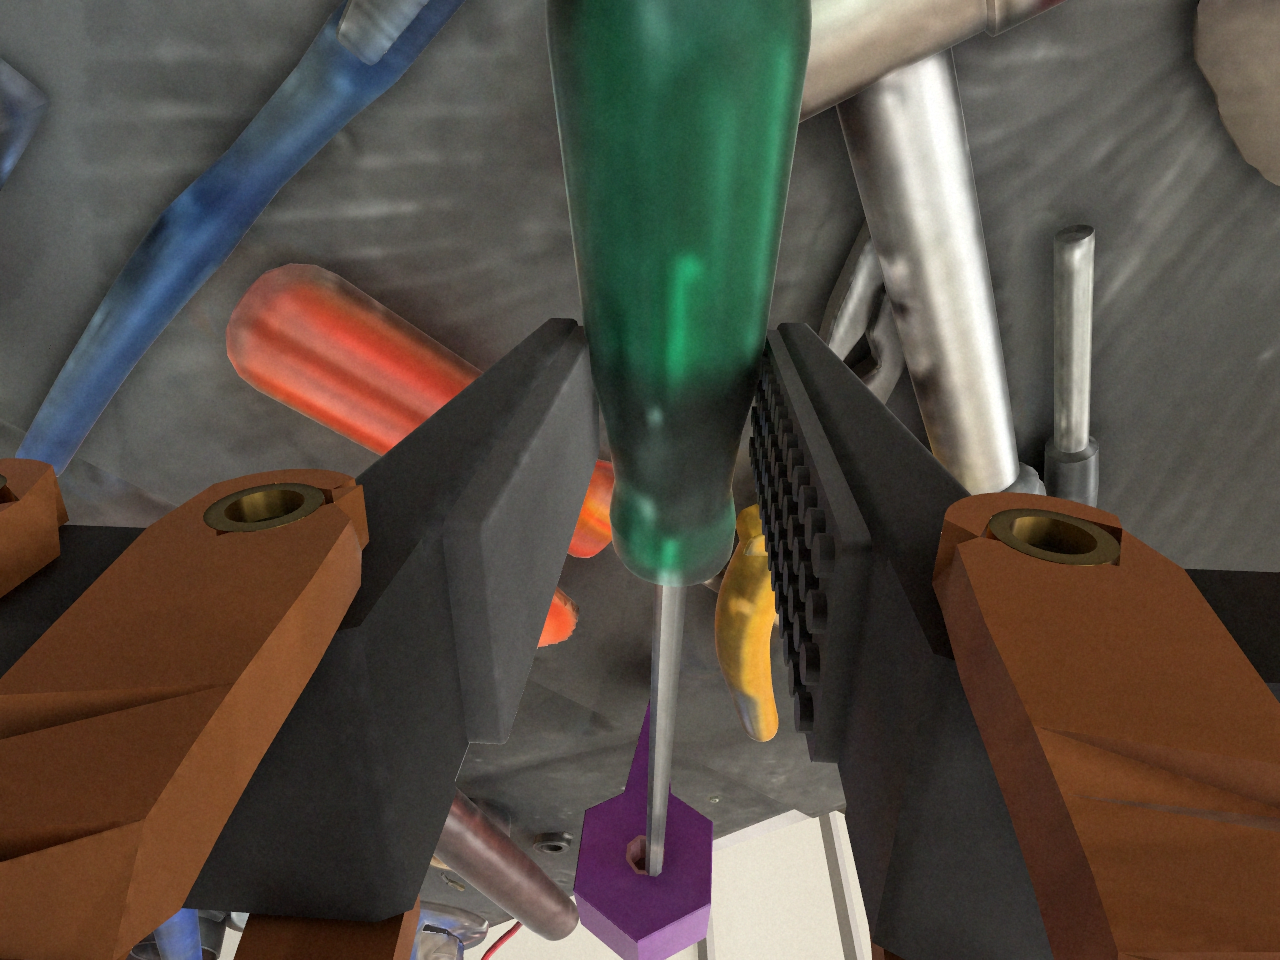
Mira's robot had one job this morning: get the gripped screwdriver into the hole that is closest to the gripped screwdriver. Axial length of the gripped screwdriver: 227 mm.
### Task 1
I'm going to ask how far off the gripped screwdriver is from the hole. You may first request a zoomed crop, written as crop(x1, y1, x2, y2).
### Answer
crop(600, 800, 710, 910)
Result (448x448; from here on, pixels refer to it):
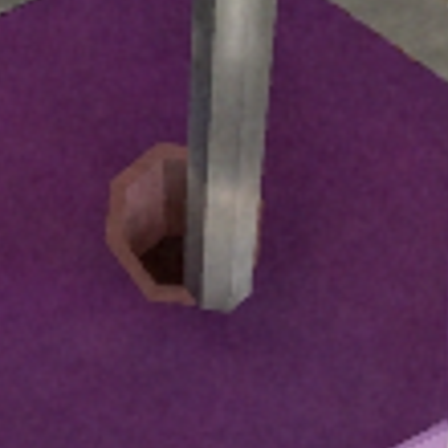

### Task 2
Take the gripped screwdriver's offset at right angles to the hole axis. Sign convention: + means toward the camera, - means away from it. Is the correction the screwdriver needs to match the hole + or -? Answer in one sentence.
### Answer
The correction is -.

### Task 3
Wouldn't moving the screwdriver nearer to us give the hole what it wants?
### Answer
No

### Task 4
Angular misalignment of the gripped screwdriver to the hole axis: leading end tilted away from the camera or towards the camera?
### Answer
towards

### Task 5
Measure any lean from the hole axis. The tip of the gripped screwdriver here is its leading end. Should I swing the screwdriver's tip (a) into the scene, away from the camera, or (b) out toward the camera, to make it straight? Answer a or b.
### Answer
a
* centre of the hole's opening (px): [184, 222]
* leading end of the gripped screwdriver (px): [218, 280]
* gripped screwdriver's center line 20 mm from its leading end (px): [219, 156]
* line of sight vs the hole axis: 19°
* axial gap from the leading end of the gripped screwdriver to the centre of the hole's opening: 0.21 cm
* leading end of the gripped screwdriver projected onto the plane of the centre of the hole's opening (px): [218, 290]
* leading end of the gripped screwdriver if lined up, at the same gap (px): [183, 211]
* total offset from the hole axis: 0.54 cm
